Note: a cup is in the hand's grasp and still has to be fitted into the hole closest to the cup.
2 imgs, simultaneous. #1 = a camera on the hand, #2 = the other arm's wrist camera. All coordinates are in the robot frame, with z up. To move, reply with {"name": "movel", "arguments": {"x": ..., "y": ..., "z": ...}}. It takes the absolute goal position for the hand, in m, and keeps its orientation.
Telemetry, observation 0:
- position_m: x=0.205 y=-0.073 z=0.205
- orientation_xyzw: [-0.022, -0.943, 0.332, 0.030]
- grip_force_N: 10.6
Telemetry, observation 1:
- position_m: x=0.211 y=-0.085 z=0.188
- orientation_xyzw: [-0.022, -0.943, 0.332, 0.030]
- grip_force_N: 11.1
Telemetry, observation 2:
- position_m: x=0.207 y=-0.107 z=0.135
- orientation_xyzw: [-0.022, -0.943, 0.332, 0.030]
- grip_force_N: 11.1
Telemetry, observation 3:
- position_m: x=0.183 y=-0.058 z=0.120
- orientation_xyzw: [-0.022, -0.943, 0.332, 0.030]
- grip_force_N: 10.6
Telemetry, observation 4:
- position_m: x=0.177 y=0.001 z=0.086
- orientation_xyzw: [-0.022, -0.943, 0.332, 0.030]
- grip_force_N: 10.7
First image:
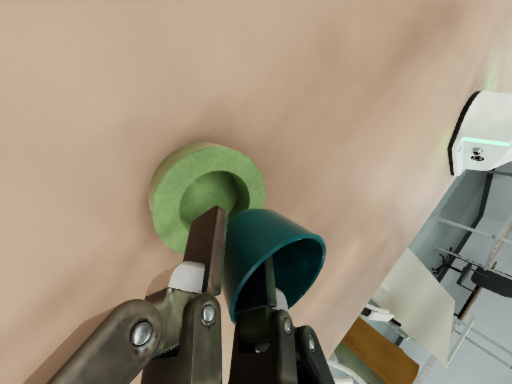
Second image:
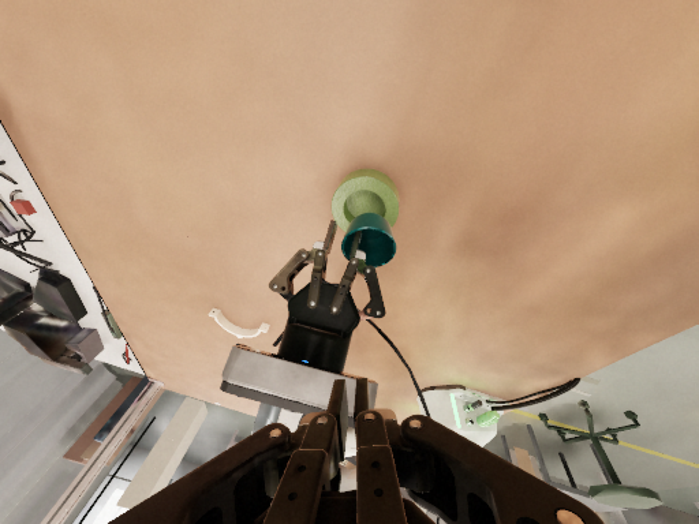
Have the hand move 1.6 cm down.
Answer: {"name": "movel", "arguments": {"x": 0.177, "y": 0.001, "z": 0.070}}
